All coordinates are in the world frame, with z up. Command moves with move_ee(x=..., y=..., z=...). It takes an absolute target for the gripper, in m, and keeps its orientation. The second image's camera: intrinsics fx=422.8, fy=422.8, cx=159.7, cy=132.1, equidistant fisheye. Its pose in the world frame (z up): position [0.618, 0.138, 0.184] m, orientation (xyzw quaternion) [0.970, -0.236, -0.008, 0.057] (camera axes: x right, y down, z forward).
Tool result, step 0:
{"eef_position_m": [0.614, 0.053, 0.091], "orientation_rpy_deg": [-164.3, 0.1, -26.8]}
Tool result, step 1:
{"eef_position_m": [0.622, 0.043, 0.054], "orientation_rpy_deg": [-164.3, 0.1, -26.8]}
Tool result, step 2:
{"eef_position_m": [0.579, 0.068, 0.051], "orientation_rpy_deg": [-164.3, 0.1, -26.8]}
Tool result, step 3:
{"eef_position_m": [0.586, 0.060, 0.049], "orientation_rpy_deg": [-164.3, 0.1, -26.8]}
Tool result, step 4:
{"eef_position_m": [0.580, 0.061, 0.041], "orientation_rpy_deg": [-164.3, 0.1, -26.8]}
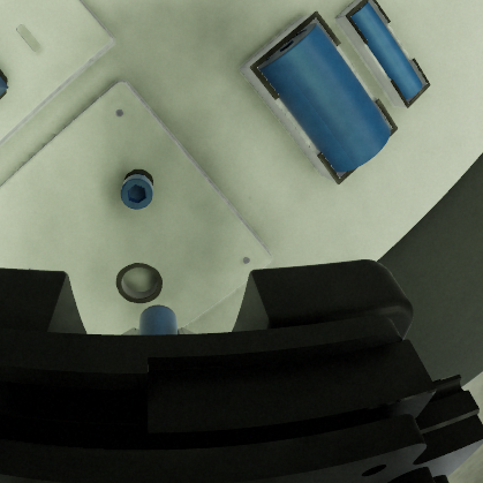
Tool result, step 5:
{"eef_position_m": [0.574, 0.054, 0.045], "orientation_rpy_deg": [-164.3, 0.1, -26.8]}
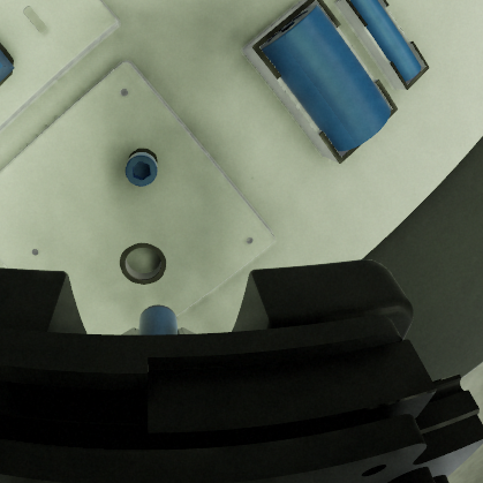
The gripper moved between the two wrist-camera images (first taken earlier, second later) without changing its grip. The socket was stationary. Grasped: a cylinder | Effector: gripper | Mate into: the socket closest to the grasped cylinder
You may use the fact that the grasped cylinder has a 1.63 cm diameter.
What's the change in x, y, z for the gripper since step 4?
[-0.006, -0.007, 0.004]
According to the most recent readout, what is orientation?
[-164.3, 0.1, -26.8]
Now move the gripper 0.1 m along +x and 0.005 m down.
move_ee(x=0.674, y=0.054, z=0.040)
